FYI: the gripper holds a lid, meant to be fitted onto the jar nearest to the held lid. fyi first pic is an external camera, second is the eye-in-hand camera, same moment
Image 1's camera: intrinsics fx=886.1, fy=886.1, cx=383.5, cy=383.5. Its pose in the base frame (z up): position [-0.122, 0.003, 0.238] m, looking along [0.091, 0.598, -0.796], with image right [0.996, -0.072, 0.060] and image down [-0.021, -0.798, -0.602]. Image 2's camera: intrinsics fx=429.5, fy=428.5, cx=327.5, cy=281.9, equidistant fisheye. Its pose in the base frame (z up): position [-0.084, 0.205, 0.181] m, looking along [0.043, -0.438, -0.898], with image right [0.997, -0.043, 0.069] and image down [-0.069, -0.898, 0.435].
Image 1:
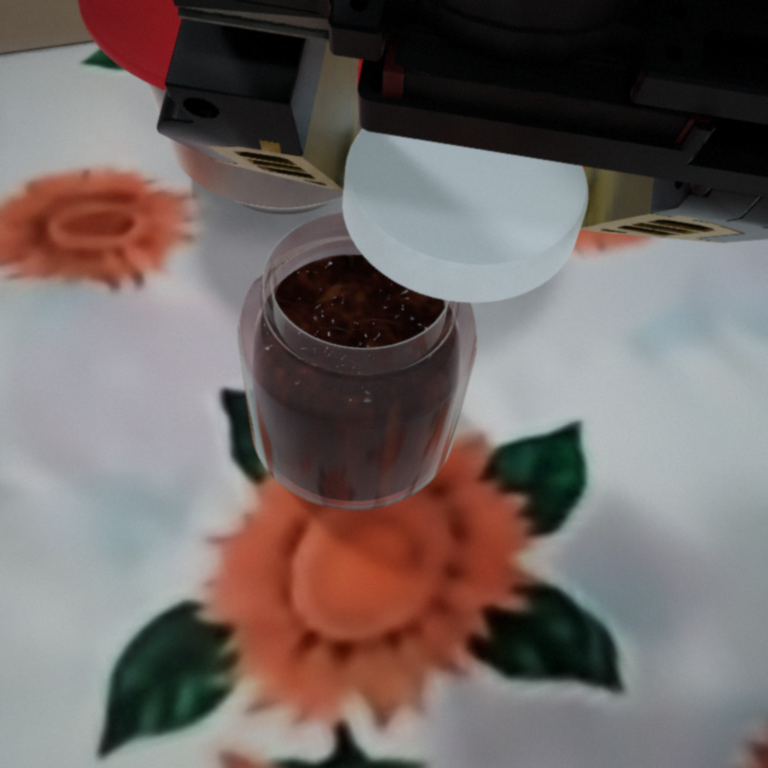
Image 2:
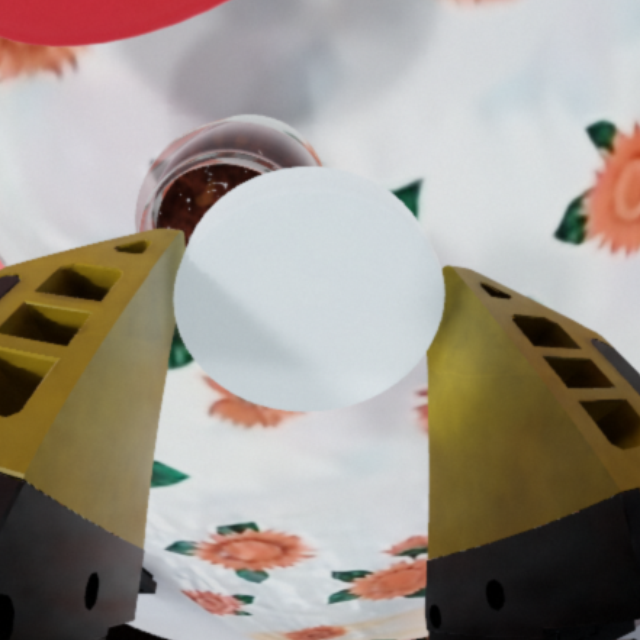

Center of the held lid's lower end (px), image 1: [461, 207]
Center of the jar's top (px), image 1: [361, 276]
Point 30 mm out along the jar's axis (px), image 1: [366, 186]
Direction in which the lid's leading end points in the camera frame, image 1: [-0.07, 0.52, 0.85]
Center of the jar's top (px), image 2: [224, 248]
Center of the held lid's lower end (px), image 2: [308, 290]
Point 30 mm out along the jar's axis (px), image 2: [203, 299]
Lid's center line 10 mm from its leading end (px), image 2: [310, 316]
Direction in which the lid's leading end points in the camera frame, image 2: [-0.08, -0.52, 0.85]
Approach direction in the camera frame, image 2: [-0.07, -0.43, 0.90]
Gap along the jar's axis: 25.3 mm
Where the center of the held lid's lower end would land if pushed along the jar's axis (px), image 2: [306, 249]
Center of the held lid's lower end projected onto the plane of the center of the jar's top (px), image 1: [448, 281]
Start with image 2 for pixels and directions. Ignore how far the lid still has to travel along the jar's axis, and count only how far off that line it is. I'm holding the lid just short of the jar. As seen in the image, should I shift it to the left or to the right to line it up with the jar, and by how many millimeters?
To the left, 22.4 mm
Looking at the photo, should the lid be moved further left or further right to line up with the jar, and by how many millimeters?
Further left, 22.4 mm
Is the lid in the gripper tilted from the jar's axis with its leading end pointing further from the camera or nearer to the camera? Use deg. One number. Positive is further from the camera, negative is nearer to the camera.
-5
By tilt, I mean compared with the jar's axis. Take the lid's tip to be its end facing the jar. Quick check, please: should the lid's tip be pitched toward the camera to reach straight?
No
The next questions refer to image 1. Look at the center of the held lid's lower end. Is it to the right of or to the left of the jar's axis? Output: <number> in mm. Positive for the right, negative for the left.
22.7
